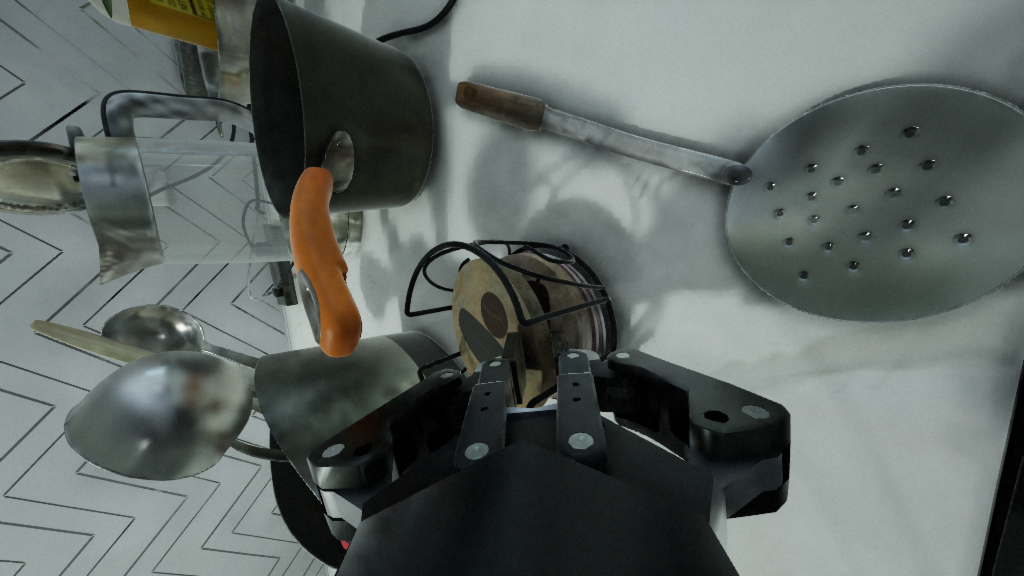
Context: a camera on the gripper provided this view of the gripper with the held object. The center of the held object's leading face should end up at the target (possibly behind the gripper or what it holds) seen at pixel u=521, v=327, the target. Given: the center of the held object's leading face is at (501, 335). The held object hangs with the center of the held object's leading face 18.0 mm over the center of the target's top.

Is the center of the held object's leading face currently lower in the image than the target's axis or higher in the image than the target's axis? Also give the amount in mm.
lower, 1 mm

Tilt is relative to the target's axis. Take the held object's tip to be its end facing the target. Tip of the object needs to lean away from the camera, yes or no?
Yes

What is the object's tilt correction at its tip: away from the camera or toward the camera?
The tip needs 9° away from the camera.
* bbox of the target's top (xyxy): [475, 254, 583, 399]
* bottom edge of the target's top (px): (545, 400)
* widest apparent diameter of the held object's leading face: 162 px
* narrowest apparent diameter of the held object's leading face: 81 px
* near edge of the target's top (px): (577, 308)
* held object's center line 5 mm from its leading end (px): (495, 337)
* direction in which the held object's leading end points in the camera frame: [0.81, -0.20, 0.56]
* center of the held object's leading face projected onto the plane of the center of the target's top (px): (521, 328)
